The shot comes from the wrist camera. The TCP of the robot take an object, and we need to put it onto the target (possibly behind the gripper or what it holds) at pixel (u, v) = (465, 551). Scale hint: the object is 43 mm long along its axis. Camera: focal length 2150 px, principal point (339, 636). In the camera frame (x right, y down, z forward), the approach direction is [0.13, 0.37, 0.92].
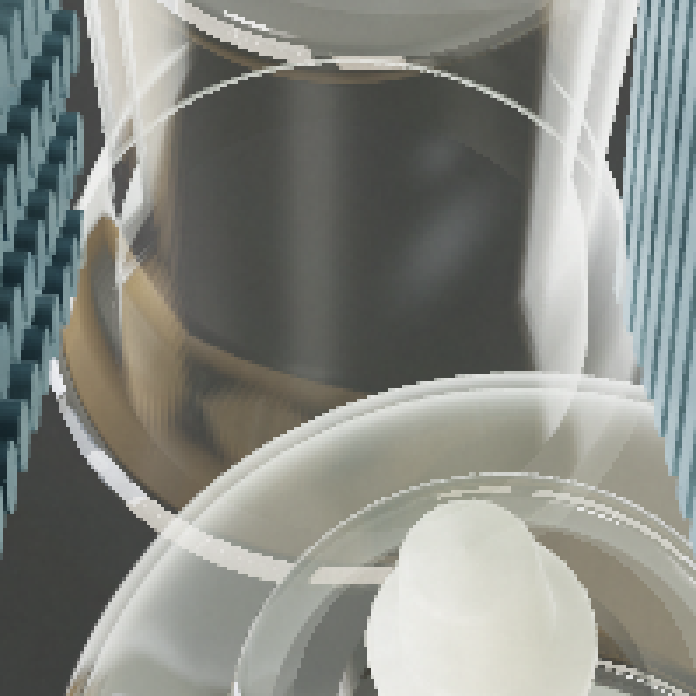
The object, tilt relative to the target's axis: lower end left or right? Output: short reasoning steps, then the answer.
Lower end at (350, 317)
20 mm back along its center line: (356, 107)
If it were straight, that would be at (300, 106)
The difference has a component of 54.9 px right
At about 20.68 px/mm, that's 54.9 / 20.68 = 2.7 mm
Its back end leans asin(2.7 / 20) = 8° that way, so its lower end points left
=> left
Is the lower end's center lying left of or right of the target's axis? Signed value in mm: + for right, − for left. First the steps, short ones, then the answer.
Lower end at (350, 317), target at (465, 551)
Gap along the axis ≈ 33.1 mm
Pushed straight on, it lands at (406, 554)
Its miss has a component of 58.4 px left
Scale that way ≈ 14.1 px/mm
Offset = 58.4 / 14.1 = 4.1 mm
=> -4.1
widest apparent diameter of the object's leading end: 608 px
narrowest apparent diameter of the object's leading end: 529 px
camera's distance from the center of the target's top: 15.3 cm
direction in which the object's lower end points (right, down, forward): [-0.01, 0.37, 0.93]
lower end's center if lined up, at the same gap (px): (423, 312)
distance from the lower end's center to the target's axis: 4.2 mm
